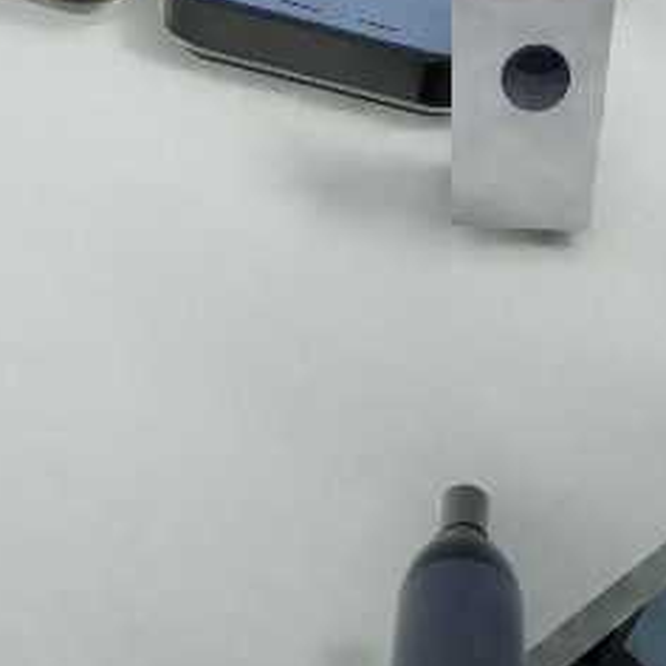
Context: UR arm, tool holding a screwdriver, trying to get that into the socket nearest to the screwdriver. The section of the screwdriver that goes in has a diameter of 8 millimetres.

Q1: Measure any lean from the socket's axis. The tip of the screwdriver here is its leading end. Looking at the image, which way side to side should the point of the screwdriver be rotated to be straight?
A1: Right

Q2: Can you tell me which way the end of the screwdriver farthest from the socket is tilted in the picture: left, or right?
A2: Right

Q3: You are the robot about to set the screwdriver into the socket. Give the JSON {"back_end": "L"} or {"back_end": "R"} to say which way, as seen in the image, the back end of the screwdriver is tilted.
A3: {"back_end": "R"}

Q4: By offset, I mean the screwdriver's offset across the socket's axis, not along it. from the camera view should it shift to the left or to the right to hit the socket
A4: to the right

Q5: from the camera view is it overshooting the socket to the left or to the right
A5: to the left

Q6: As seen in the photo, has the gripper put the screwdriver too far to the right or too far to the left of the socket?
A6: It has put it too far to the left.

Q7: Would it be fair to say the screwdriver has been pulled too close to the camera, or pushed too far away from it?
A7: pushed

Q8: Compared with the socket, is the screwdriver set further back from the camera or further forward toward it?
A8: Further back

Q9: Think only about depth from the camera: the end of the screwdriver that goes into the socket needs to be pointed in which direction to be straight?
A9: Toward the camera

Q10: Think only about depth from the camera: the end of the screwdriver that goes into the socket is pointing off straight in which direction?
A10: Away from the camera

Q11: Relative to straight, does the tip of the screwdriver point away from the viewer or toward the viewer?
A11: away
